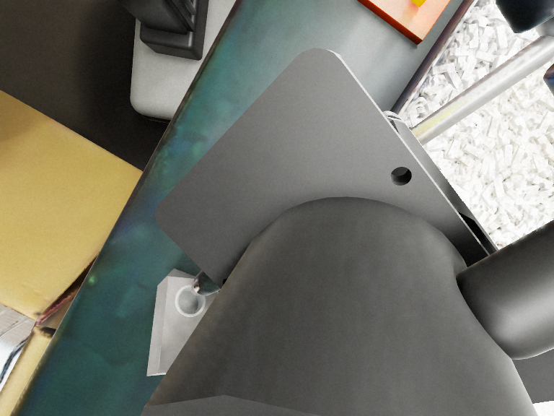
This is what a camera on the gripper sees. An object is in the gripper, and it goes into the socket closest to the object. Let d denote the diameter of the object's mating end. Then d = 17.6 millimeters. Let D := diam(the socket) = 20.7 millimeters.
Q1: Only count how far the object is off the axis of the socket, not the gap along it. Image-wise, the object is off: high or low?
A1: High
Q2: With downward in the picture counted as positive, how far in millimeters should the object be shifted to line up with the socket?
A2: +7.8 mm
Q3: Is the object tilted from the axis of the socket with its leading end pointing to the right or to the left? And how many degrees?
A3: 10.0 degrees left
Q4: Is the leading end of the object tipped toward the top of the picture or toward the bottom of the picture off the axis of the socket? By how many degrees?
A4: 9.4 degrees down
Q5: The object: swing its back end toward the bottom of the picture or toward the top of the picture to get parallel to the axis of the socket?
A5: Down
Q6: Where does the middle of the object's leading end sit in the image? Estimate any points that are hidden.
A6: [195, 290]
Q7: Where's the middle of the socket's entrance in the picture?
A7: [190, 300]
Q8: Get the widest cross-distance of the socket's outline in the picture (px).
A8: 27
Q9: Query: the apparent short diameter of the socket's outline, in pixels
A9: 26
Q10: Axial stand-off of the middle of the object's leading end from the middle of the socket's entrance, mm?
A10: 3.1 mm
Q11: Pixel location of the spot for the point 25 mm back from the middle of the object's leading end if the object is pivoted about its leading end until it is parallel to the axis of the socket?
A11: [208, 281]
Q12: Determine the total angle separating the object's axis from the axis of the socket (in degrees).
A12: 13.8
